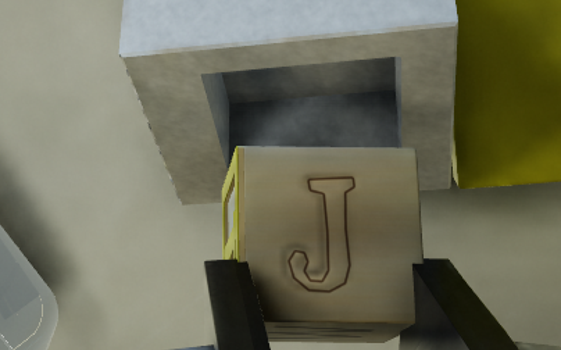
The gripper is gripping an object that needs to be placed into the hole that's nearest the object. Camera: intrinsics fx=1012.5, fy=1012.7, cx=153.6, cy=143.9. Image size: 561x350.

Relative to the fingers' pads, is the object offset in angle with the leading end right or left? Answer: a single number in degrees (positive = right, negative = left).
+2

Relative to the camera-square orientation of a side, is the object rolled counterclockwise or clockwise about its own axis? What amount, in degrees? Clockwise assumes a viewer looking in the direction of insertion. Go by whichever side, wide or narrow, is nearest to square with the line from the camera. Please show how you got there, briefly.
Across its leading end, its midline runs from (227, 169) to (396, 171)
Square to the camera, that would run from (227, 172) to (398, 167)
So it's rolled about 9° clockwise
Final answer: 9 degrees clockwise

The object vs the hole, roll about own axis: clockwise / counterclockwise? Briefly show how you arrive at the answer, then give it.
Across its leading end, its midline runs from (227, 169) to (396, 171)
Matched to the hole, that would run from (228, 174) to (398, 165)
So it's rolled about 13° clockwise
Final answer: Clockwise

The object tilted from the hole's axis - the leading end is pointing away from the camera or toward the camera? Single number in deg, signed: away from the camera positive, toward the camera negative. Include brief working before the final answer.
If it were straight, the object would be seen about 59° from end-on
It's seen about 74° from end-on
Its tail end leans 74 - 59 = 15° away from the camera, so its leading end points toward the camera
Final answer: -15

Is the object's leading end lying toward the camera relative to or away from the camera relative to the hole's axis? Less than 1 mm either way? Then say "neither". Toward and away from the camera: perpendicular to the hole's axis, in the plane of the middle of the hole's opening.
Toward

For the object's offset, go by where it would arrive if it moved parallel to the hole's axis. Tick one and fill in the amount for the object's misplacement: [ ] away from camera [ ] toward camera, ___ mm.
Toward camera, 3.1 mm

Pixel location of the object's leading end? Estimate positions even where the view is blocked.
(312, 170)

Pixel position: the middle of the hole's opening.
(306, 119)

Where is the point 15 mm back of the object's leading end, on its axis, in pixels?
(315, 252)

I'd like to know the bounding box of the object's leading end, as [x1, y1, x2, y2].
[222, 145, 416, 191]

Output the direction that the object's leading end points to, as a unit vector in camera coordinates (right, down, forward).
[0.01, -0.95, 0.30]

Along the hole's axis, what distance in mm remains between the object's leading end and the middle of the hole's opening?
12.9 mm

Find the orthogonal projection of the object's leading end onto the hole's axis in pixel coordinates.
(308, 178)

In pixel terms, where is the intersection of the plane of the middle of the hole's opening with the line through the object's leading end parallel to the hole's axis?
(309, 110)

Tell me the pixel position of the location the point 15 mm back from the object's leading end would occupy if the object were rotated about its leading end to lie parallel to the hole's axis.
(314, 244)

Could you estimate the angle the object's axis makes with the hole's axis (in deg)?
15
